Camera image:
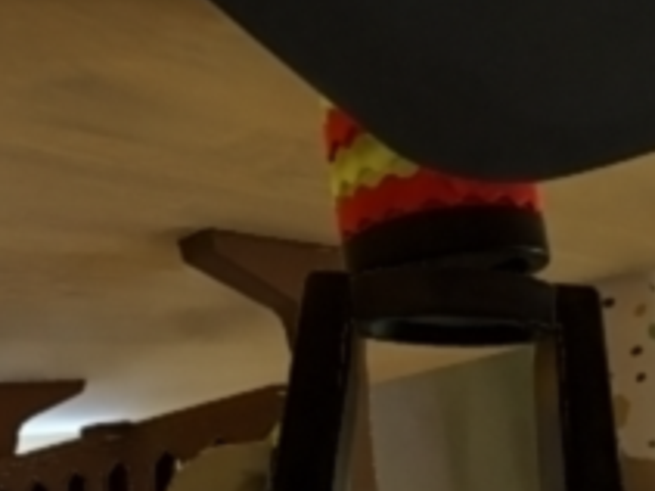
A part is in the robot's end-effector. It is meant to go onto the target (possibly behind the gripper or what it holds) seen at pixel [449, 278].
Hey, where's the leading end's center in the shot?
(452, 289)

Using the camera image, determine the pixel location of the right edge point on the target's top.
(551, 262)

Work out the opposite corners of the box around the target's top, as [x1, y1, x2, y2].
[347, 248, 551, 302]

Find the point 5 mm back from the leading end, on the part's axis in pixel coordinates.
(451, 323)

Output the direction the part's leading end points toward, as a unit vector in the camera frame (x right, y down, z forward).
[0.02, -0.98, 0.17]

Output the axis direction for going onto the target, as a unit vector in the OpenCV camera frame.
[-0.16, -0.97, 0.16]

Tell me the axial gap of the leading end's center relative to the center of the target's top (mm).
3.4 mm

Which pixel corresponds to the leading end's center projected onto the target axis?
(453, 299)

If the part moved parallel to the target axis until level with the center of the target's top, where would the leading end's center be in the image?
(449, 267)

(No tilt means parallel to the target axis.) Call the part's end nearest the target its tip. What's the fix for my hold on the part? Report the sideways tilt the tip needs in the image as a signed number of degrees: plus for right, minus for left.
-10.6°

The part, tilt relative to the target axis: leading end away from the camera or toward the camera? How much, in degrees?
away, 0.4°

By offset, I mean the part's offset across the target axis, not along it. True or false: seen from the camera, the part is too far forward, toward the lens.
True
